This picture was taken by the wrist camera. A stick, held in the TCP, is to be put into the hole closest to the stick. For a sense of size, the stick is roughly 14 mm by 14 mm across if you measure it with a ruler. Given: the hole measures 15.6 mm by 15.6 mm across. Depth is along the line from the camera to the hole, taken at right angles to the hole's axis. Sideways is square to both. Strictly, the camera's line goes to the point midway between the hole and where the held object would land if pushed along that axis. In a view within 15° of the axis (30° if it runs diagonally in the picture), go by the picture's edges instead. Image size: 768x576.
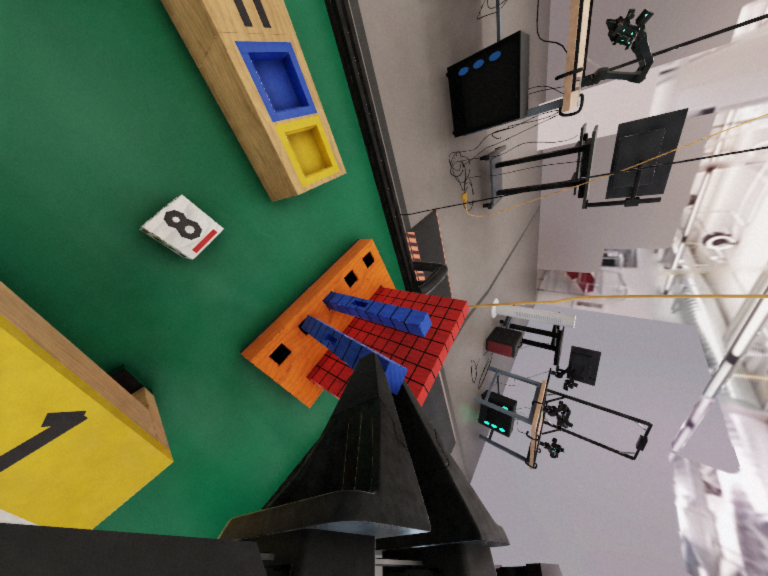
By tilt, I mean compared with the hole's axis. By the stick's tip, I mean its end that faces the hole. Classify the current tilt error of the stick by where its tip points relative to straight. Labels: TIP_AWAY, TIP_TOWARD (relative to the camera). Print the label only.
TIP_AWAY
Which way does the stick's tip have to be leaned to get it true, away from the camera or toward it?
Toward
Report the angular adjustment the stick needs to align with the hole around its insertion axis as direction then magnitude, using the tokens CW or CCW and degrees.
CW 22
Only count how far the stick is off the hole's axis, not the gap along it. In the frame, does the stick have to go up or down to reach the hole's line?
It has to go down in the frame.
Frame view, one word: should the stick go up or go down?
down
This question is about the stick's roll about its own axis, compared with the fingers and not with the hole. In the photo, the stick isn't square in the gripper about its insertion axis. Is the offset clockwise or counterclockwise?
Counterclockwise
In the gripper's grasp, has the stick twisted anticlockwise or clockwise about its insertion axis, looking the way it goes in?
Anticlockwise
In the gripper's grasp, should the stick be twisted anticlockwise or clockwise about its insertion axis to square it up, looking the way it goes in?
Clockwise
